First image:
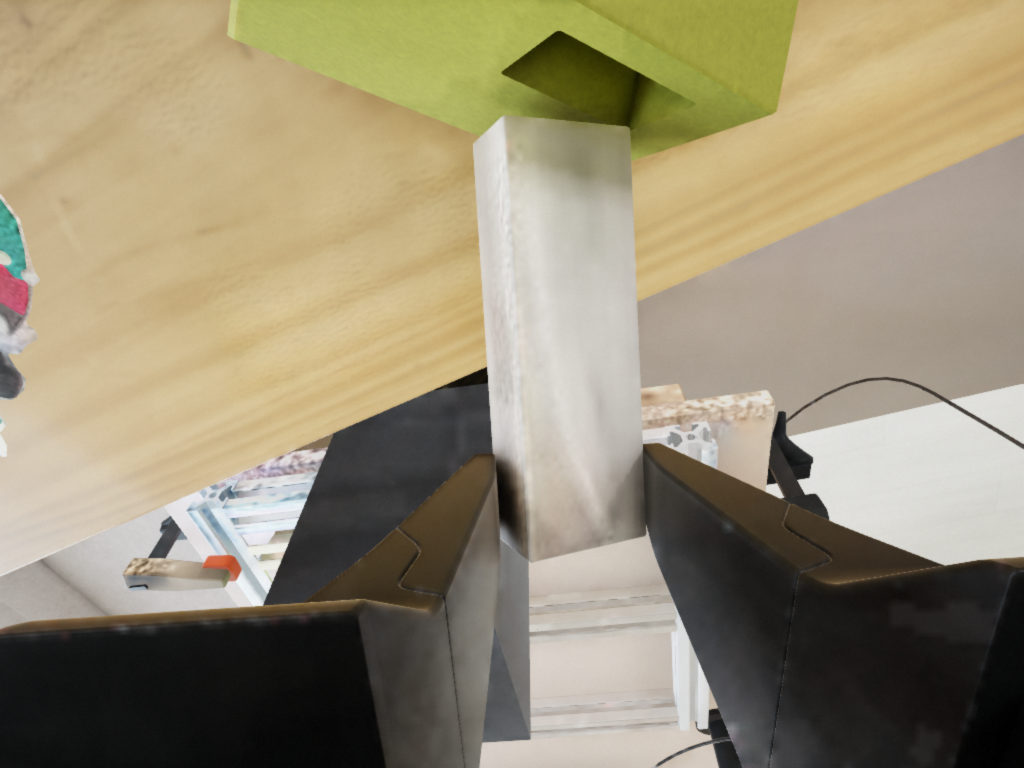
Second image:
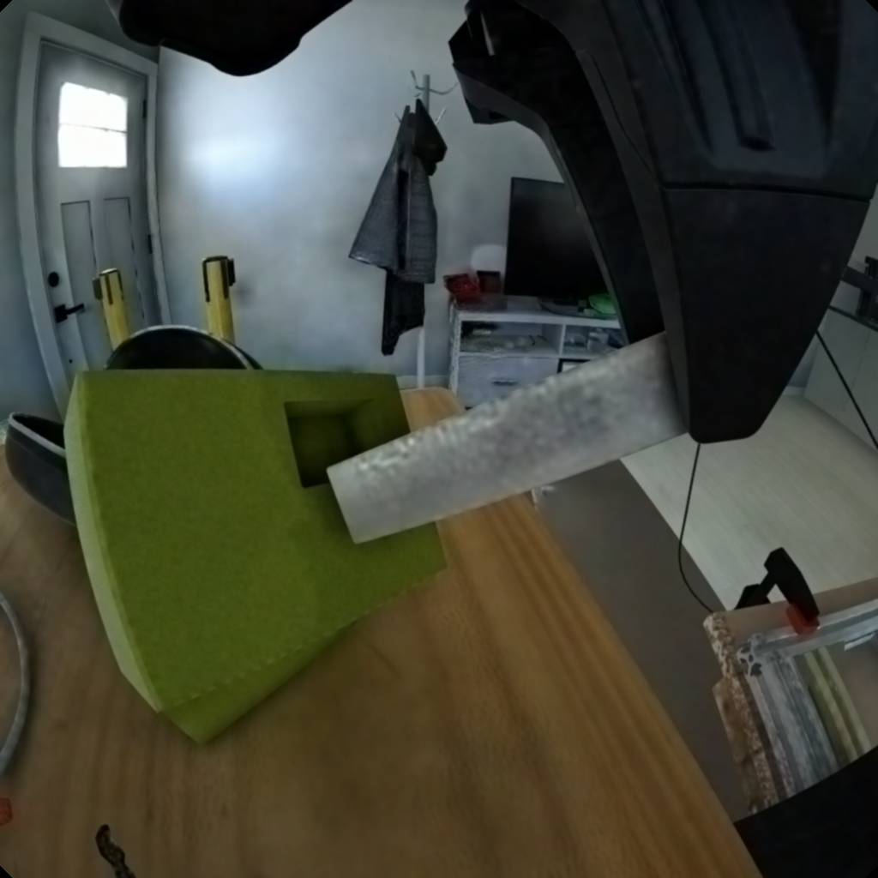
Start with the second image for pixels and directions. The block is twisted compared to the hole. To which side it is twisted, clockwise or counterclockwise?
Counterclockwise

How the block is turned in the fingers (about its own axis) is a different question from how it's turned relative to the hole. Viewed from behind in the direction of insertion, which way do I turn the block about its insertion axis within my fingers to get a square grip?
Anticlockwise

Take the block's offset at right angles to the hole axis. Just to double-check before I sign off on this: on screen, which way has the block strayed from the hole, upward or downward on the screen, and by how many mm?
Downward, 12.5 mm

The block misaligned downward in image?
Yes

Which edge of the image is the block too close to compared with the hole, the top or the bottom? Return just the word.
bottom

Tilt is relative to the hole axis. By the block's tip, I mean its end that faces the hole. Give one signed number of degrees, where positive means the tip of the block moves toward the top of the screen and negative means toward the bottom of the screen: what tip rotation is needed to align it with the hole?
3

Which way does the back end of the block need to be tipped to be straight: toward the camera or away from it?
The back end needs to be tipped toward the camera.
